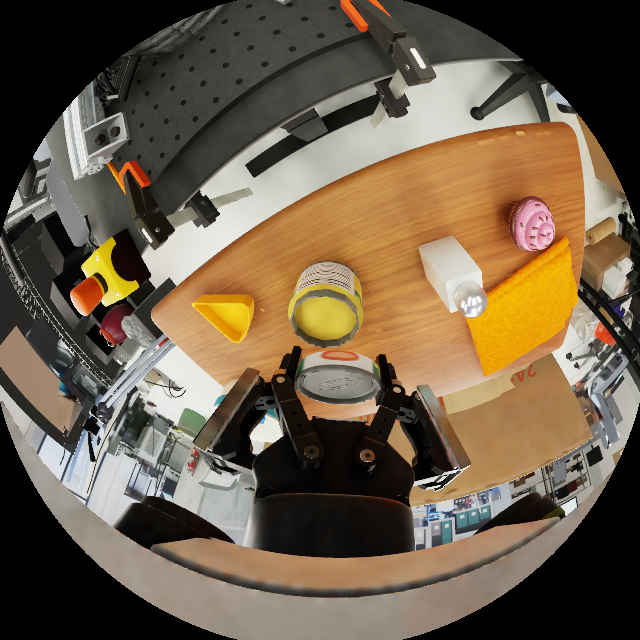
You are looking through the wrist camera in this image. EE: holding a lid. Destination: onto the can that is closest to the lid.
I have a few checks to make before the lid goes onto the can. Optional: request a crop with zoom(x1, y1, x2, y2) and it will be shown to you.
zoom(220, 230, 400, 410)
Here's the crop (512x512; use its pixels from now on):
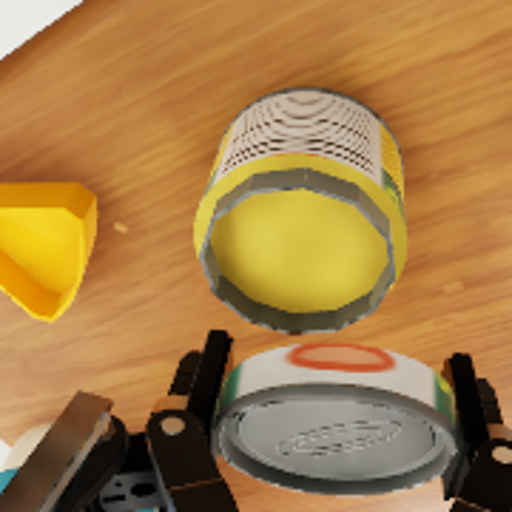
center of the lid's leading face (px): (337, 407)
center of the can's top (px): (296, 267)
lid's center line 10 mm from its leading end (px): (335, 440)
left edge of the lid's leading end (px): (222, 395)
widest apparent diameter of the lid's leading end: 233 px
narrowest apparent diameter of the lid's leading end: 110 px
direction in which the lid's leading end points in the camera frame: [0.11, -0.75, 0.65]
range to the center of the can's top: 18.2 cm
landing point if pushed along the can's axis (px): (342, 323)
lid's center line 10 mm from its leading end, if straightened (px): (335, 437)

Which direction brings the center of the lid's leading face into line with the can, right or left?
left

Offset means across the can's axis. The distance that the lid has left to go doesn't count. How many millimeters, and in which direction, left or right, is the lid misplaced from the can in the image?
14.9 mm, right

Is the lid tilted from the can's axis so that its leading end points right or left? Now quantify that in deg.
0°

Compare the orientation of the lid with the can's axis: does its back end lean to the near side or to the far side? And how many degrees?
9° to the far side

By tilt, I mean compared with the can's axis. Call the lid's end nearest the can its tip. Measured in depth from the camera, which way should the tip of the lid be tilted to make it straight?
Away from the camera

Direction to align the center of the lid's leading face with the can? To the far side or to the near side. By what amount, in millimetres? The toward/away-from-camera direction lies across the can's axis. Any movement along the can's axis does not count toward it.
20.9 mm to the near side
